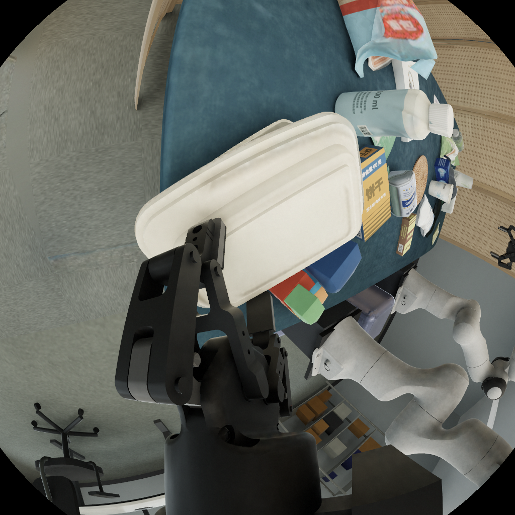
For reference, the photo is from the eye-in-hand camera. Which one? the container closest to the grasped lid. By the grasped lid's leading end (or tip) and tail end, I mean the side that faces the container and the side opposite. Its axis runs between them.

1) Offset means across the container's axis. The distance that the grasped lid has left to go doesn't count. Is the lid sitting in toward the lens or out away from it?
in
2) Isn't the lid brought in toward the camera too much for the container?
Yes
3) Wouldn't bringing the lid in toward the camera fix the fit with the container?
No
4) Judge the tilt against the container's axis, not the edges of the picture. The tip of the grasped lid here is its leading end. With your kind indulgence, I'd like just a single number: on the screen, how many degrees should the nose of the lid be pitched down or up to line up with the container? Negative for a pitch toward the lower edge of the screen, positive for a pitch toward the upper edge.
-13.2°
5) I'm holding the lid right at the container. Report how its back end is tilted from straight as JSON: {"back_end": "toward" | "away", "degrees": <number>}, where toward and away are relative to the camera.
{"back_end": "toward", "degrees": 5.2}
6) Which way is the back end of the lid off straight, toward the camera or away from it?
Toward the camera, by 5.2°.
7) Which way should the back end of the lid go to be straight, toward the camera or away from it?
Away from the camera, by 5.2°.
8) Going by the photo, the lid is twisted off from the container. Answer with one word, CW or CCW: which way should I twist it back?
CCW
